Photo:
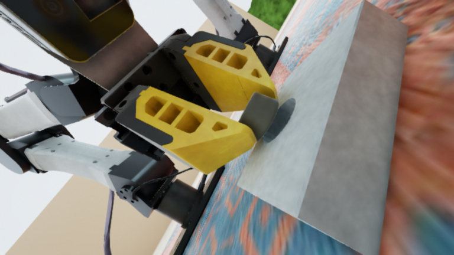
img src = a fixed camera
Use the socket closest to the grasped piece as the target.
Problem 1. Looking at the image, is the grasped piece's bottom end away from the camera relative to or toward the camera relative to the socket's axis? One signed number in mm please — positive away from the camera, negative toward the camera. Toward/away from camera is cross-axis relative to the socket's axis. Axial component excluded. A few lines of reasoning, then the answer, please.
Leading end at (267, 122), socket at (277, 120)
Gap along the axis ≈ 3.0 mm
Pushed straight in, it lands at (271, 124)
Its miss has a component of 2.6 px away from the camera
Scale that way ≈ 0.55 px/mm
Offset = 2.6 / 0.55 = 4.7 mm
Final answer: 4.7

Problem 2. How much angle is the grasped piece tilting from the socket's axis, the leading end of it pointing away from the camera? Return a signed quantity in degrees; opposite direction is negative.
-3

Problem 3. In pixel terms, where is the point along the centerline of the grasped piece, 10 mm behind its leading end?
(250, 113)

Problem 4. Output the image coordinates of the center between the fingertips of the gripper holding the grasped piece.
(264, 114)

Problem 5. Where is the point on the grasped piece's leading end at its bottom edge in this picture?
(255, 142)

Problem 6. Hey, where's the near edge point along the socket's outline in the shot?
(286, 124)

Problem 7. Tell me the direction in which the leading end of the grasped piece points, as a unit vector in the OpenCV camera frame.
[0.88, 0.46, -0.04]

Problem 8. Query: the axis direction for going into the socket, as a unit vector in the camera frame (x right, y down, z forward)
[0.87, 0.50, 0.03]

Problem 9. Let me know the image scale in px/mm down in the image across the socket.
2.0

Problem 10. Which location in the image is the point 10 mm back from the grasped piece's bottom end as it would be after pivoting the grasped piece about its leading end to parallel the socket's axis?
(251, 113)
